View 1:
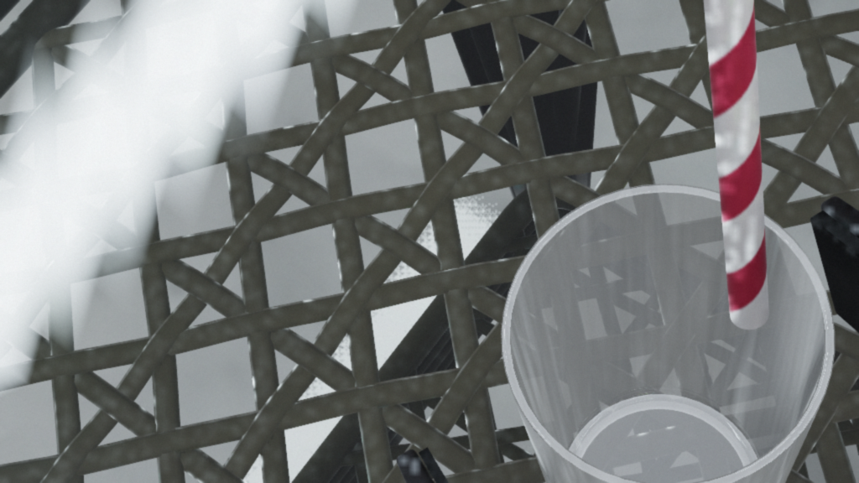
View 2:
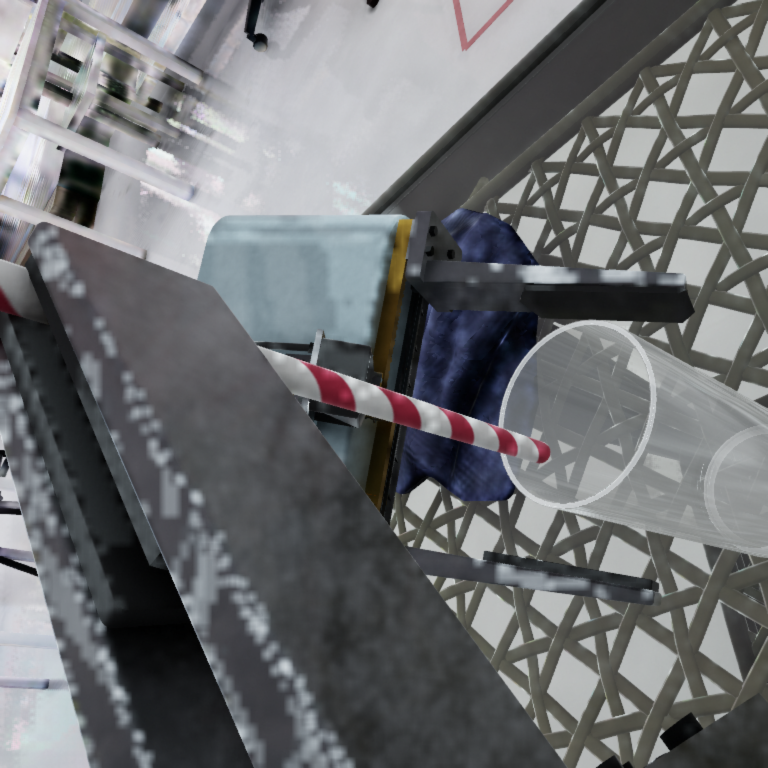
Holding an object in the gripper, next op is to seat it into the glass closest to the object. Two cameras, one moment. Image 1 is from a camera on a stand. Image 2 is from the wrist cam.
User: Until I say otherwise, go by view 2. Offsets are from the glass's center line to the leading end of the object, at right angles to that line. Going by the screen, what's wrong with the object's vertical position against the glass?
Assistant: It's low
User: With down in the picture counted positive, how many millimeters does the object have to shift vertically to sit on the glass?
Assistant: -14 mm
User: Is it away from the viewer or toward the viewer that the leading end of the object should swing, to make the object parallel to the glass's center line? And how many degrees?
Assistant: 17° toward
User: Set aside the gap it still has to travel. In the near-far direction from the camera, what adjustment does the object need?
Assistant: Move it nearer the camera.
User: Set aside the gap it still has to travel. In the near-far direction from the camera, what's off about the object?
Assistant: It's too far from the camera.
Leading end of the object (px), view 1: (749, 314)
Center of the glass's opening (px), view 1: (664, 330)
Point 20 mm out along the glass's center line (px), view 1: (665, 288)
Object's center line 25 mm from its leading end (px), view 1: (743, 220)
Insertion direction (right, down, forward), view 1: [0.15, 0.40, 0.90]
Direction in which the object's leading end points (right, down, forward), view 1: [0.21, 0.63, 0.75]
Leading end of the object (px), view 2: (540, 452)
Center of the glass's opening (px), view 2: (568, 411)
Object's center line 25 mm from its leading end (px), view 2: (499, 440)
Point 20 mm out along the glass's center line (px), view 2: (522, 394)
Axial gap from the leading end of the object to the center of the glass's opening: 3 mm
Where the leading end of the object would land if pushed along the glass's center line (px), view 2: (546, 454)
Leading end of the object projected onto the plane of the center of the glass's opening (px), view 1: (748, 320)
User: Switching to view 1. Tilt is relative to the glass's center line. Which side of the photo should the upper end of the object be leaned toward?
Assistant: The right.
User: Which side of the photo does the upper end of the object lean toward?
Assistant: The left.
